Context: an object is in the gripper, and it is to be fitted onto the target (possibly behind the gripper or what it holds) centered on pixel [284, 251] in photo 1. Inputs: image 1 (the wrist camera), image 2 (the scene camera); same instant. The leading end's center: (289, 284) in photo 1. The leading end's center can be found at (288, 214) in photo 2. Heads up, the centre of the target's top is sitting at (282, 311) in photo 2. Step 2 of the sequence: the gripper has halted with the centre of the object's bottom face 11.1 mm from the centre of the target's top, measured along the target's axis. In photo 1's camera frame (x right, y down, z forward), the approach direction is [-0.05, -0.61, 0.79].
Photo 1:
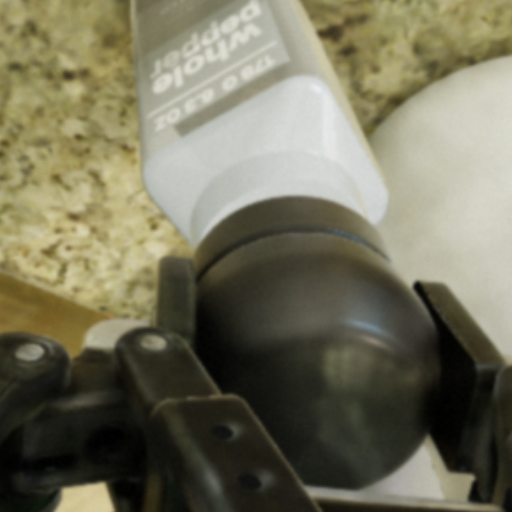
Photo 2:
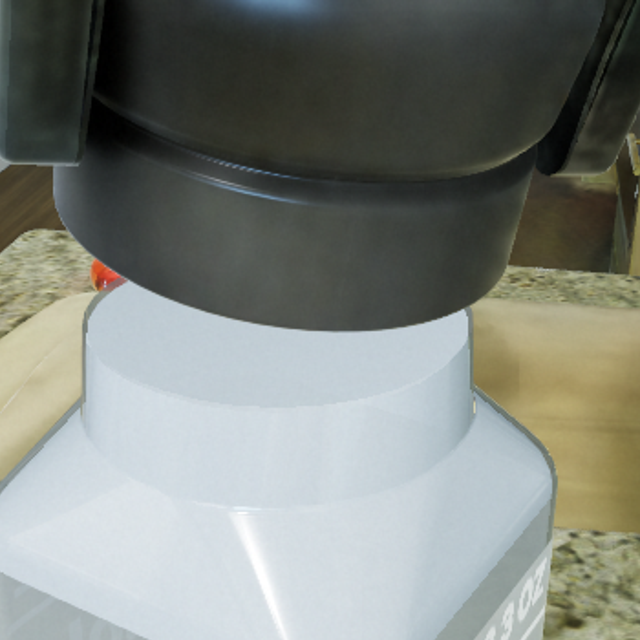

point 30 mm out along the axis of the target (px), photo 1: (310, 347)
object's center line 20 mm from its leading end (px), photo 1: (299, 341)
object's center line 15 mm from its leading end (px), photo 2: (307, 77)
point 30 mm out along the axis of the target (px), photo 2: (277, 32)
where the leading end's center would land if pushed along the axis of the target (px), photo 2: (289, 309)
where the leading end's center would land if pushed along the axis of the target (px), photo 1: (280, 252)
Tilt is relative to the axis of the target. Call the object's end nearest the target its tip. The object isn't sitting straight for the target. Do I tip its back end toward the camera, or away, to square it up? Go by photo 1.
Away
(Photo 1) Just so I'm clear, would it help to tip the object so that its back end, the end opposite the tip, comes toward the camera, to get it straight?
No
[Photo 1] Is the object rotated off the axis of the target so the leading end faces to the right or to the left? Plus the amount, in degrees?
3° right
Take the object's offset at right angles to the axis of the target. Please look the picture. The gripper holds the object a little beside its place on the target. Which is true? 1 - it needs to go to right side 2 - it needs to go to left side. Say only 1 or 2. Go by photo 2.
2
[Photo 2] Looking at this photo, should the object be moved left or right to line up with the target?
It should be moved left.
